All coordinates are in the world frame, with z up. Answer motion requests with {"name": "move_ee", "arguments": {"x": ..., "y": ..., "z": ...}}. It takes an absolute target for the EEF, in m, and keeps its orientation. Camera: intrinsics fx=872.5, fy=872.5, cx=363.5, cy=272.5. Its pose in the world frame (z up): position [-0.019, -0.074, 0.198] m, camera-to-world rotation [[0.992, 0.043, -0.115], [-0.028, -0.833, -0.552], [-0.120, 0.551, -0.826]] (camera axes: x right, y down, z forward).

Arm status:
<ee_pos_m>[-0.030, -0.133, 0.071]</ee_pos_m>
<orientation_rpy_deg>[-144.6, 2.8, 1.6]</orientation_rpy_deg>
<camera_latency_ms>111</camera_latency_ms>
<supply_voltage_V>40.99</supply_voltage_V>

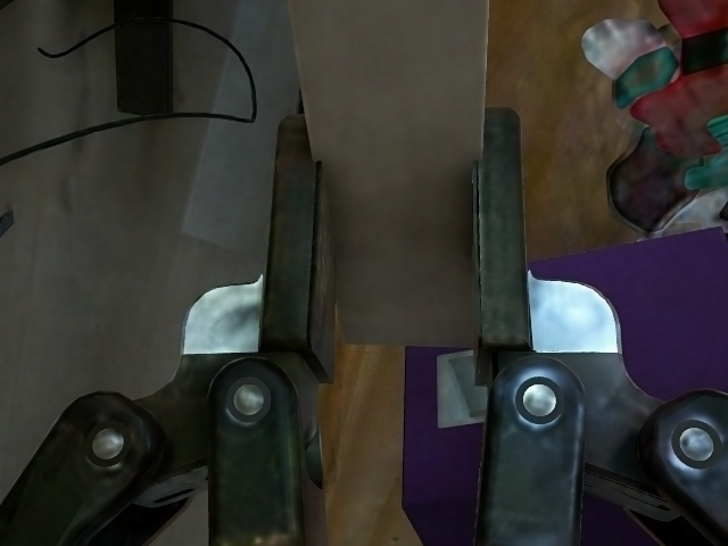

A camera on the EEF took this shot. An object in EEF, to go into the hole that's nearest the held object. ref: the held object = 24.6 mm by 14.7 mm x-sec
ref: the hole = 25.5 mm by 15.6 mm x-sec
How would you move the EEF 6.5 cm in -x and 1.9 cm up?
{"name": "move_ee", "arguments": {"x": -0.095, "y": -0.133, "z": 0.090}}
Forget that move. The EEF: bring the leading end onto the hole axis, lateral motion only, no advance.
{"name": "move_ee", "arguments": {"x": -0.016, "y": -0.129, "z": 0.073}}
